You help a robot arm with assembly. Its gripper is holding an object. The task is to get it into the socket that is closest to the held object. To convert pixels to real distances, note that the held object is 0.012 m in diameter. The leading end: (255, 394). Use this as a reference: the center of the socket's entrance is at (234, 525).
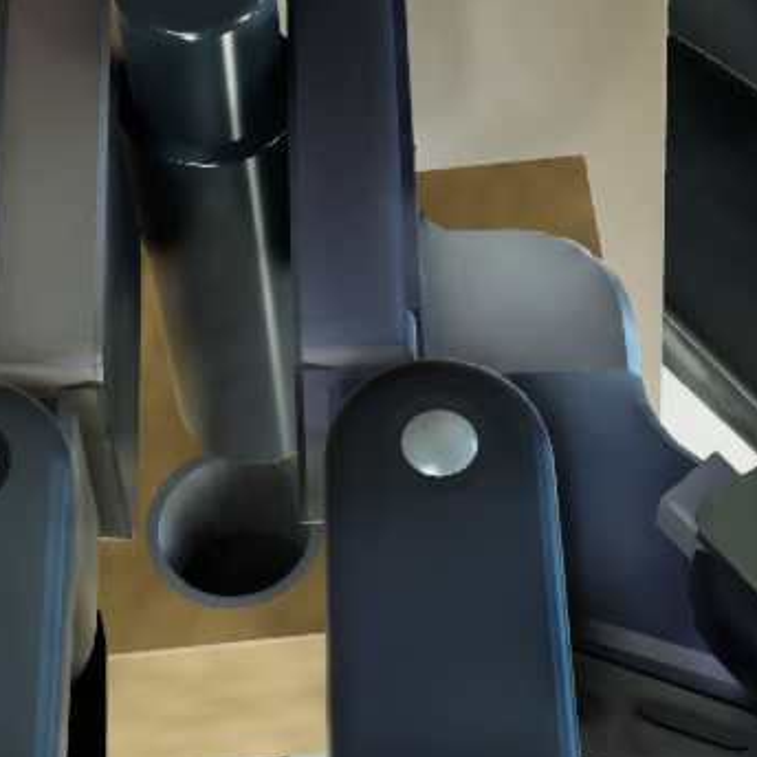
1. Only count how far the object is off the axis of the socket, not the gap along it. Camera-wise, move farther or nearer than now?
Farther
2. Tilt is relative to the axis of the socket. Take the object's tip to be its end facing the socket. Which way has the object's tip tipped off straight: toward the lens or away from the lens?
Away from the lens, by 3°.
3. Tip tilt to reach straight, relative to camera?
3° toward the camera.
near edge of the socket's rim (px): (246, 595)
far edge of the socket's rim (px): (223, 459)
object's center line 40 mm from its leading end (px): (211, 106)
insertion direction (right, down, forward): [0.06, 0.60, 0.80]
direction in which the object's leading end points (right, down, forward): [0.05, 0.56, 0.83]
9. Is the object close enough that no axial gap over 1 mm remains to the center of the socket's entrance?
no
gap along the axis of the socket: 30 mm
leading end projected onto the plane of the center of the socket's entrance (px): (283, 572)
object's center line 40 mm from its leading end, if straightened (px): (206, 75)
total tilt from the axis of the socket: 3 deg
